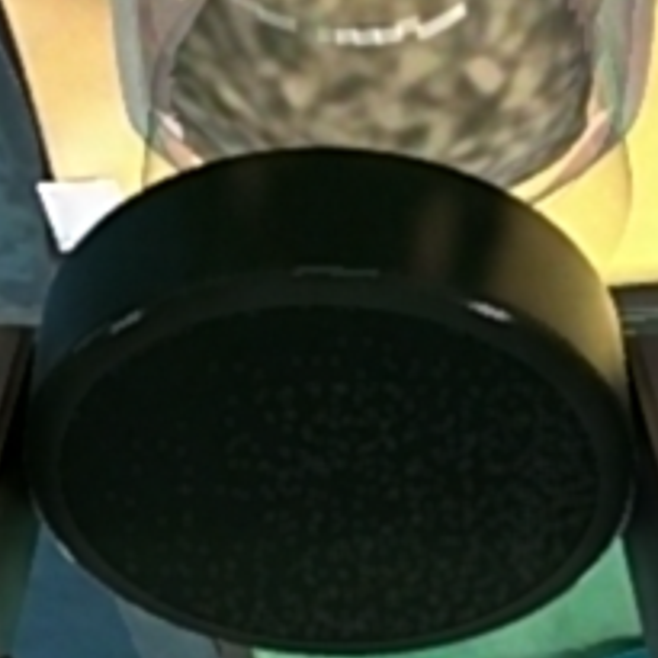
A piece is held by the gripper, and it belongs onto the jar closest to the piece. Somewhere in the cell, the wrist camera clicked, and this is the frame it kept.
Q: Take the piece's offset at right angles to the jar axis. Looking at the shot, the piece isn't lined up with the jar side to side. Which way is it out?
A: Left

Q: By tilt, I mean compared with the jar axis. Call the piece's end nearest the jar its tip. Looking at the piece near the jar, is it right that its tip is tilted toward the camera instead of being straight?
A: No

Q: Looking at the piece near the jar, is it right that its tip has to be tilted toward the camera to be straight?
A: Yes

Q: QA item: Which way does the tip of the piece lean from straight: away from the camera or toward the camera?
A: The tip leans 3° away from the camera.
